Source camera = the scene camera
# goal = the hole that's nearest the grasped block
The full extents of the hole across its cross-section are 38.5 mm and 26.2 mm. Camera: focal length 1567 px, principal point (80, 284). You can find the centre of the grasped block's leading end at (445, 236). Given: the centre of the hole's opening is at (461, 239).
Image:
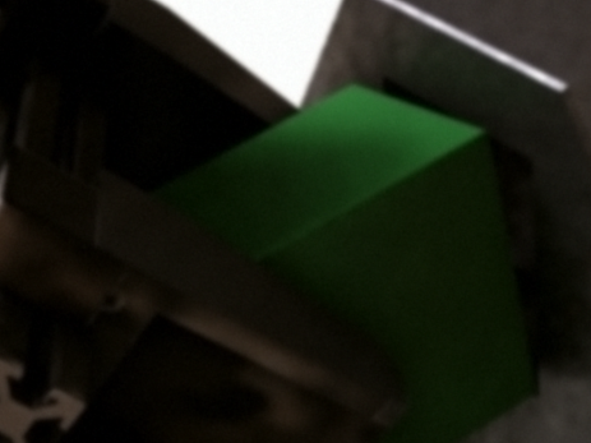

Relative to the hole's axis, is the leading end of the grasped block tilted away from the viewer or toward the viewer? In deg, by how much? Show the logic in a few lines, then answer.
If it were straight, the grasped block would be seen about 61° from end-on
It's seen about 61° from end-on
Its back end leans 61 - 61 = 0°
Final answer: 0 degrees
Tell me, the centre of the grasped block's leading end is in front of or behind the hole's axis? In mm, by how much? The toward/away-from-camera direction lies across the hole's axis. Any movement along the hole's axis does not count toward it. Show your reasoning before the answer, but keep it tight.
Leading end at (445, 236), hole at (461, 239)
Gap along the axis ≈ 2.5 mm
Pushed straight in, it lands at (460, 227)
Its miss has a component of 5.5 px toward the viewer
Scale that way ≈ 3.99 px/mm
Offset = 5.5 / 3.99 = 1.4 mm
Final answer: In front, 1.4 mm
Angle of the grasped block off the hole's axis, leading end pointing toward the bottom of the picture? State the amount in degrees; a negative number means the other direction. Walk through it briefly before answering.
Leading end at (445, 236)
10 mm back along its center line: (383, 272)
If it were straight, that would be at (384, 273)
The difference has a component of 1.0 px toward the top of the picture
At about 8.08 px/mm, that's 1.0 / 8.08 = 0.1 mm
Its back end leans asin(0.1 / 10) = 1° that way, so its leading end points toward the bottom of the picture
Final answer: 1
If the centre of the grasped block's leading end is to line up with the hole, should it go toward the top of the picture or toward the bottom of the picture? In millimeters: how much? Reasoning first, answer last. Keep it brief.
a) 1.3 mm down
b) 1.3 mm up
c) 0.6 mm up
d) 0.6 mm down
Leading end at (445, 236), hole at (461, 239)
Gap along the axis ≈ 2.5 mm
Pushed straight in, it lands at (460, 227)
Its miss has a component of 10.4 px toward the top of the picture
Scale that way ≈ 7.91 px/mm
Offset = 10.4 / 7.91 = 1.3 mm
Final answer: a
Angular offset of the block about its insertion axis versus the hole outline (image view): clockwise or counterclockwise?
counterclockwise
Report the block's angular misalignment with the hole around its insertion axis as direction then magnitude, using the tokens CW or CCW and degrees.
CCW 11
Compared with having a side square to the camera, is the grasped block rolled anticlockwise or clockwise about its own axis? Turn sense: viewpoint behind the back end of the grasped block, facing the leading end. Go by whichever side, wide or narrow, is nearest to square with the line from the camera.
Clockwise
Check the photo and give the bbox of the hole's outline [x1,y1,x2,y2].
[382, 75, 539, 398]
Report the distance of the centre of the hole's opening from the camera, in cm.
20.6 cm
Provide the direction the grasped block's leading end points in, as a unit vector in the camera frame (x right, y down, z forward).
[0.84, -0.46, 0.29]
